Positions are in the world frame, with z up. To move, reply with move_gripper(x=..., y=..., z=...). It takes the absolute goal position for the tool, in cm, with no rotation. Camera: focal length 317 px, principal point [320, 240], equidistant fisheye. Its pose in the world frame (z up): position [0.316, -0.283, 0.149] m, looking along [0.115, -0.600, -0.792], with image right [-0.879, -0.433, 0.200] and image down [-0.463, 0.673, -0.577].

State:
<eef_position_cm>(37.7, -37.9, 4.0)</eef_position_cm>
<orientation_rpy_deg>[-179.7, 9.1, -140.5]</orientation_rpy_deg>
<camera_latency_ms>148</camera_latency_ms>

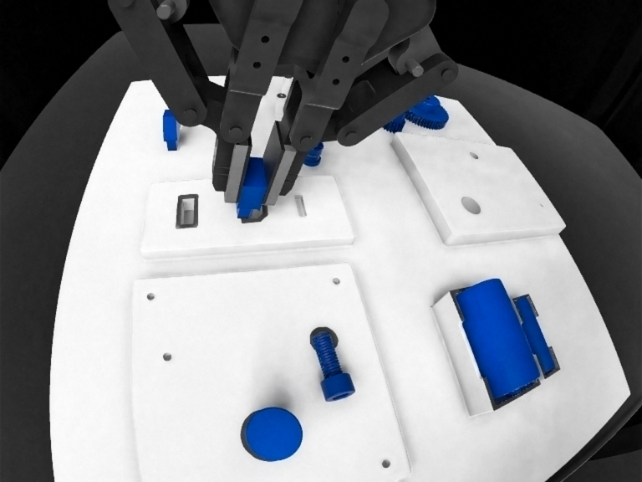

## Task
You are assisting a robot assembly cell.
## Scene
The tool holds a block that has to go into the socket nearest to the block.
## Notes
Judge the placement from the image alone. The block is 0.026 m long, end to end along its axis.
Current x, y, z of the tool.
(37.7, -37.9, 4.0)

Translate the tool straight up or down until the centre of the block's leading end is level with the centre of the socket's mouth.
move_gripper(x=37.7, y=-37.9, z=3.5)

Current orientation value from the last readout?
[-179.7, 9.1, -140.5]
